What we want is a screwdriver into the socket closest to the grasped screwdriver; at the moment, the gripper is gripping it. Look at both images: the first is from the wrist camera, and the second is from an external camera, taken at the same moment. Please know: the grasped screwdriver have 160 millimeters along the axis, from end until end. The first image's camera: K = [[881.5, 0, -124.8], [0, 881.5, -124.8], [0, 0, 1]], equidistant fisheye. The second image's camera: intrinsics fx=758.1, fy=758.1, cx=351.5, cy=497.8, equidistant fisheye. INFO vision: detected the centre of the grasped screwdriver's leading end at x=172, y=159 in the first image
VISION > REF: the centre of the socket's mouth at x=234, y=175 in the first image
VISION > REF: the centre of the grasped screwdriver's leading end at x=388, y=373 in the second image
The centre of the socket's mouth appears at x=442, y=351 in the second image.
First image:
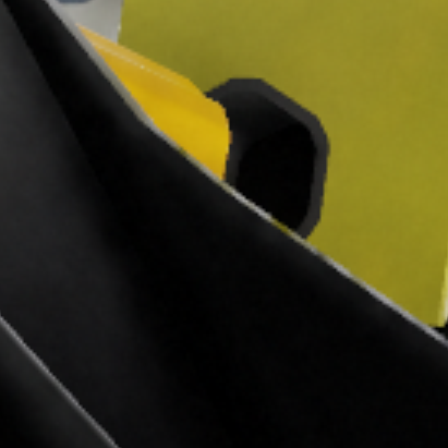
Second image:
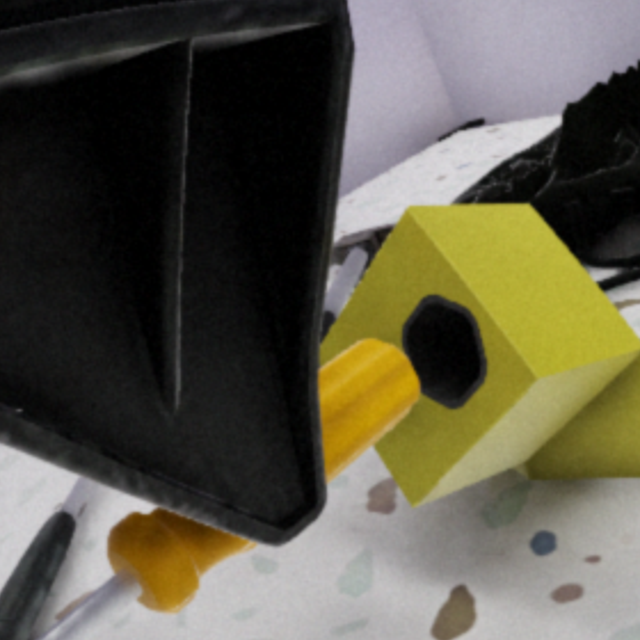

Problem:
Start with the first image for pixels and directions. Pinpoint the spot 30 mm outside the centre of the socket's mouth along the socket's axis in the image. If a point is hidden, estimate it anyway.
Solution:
x=147, y=152

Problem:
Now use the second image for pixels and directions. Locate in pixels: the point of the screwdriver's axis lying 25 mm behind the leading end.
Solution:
x=308, y=437

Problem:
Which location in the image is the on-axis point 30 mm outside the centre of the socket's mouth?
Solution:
x=337, y=376

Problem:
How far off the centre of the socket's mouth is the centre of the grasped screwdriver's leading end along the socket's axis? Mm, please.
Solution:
18 mm

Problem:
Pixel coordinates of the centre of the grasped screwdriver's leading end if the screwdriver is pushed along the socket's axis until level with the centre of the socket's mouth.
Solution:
x=447, y=359

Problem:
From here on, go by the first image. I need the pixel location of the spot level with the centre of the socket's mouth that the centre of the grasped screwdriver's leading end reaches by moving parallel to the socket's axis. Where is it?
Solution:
x=220, y=172

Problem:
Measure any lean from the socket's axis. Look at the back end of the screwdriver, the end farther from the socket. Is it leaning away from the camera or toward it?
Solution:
Away

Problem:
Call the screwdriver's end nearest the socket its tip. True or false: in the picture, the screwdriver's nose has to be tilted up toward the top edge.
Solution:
True

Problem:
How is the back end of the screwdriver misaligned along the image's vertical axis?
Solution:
Tilted up

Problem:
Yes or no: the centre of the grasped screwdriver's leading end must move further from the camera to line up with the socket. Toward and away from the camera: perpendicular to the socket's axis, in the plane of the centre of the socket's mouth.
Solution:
no

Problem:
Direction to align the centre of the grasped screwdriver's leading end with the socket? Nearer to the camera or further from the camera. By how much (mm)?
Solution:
2 mm nearer

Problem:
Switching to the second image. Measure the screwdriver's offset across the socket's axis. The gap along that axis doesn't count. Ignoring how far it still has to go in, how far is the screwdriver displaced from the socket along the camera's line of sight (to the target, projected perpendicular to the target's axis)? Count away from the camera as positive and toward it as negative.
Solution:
-1 mm

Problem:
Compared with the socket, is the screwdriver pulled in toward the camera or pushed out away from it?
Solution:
Pulled in
